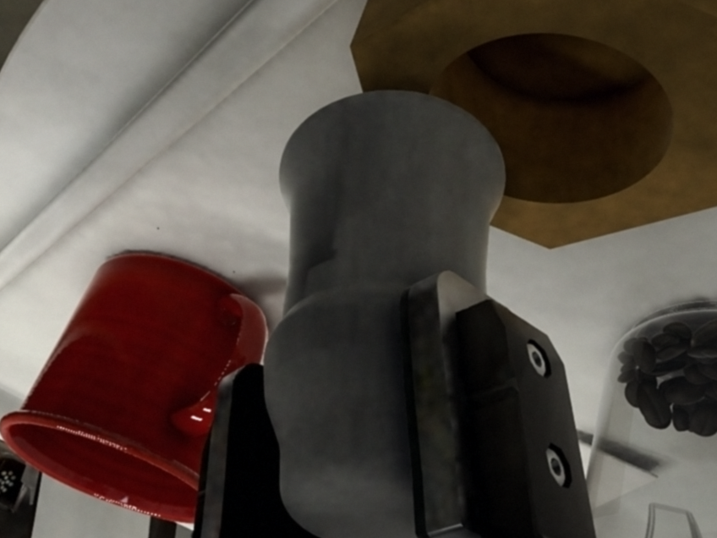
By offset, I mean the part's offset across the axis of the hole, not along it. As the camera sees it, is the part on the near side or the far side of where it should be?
the far side
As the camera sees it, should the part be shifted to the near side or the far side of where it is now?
the near side
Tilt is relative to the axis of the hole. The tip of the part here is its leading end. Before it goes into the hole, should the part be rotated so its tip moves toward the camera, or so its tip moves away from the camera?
It should be rotated so its tip moves toward the camera.
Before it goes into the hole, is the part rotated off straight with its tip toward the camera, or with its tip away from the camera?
It's rotated with its tip away from the camera.
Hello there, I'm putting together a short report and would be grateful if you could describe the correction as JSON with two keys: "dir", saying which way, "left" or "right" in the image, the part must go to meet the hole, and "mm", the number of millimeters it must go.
{"dir": "right", "mm": 27}
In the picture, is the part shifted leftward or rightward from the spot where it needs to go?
It's shifted leftward.
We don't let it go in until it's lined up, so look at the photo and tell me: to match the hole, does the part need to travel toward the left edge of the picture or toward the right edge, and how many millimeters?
Toward the right edge, 27 mm
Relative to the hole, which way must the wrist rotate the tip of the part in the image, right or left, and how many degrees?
Right, 11 degrees
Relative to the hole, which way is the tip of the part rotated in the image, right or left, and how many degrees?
Left, 11 degrees
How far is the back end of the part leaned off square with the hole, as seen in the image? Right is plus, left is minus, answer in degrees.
11°
